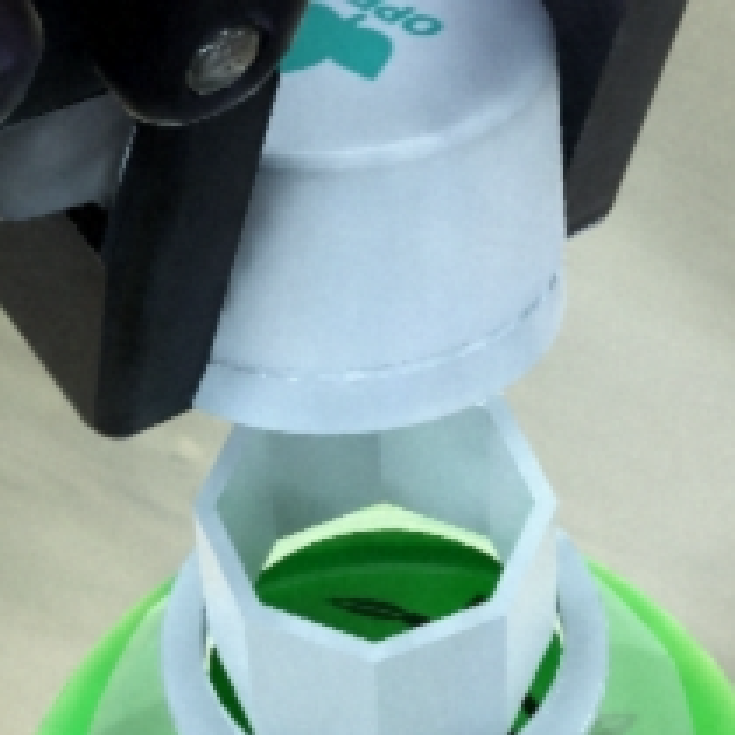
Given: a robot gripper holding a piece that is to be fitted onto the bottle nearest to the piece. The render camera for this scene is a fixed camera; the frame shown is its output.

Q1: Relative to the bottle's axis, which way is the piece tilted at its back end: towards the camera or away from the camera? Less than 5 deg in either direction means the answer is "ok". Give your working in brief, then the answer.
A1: If it were straight, the piece would be seen about 35° from end-on
It's seen about 56° from end-on
Its back end leans 56 - 35 = 21° away from the camera, so its leading end points towards the camera
Answer: Away
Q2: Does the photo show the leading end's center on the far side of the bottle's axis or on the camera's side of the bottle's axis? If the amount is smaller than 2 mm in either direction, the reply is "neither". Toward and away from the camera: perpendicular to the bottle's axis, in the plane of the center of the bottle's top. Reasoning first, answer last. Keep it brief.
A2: Leading end at [343, 307], bottle at [376, 503]
Gap along the axis ≈ 9.7 mm
Pushed straight on, it lands at [348, 388]
Its miss has a component of 116.3 px away from the camera
Scale that way ≈ 12.21 px/mm
Offset = 116.3 / 12.21 = 9.5 mm
Answer: Far side
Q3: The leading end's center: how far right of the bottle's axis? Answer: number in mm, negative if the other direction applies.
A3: -1.5
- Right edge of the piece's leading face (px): [565, 293]
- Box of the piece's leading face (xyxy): [121, 188, 565, 437]
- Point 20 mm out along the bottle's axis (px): [367, 333]
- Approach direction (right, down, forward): [-0.01, 0.49, 0.87]
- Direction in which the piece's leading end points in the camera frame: [0.03, 0.77, 0.64]
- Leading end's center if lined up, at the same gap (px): [372, 424]
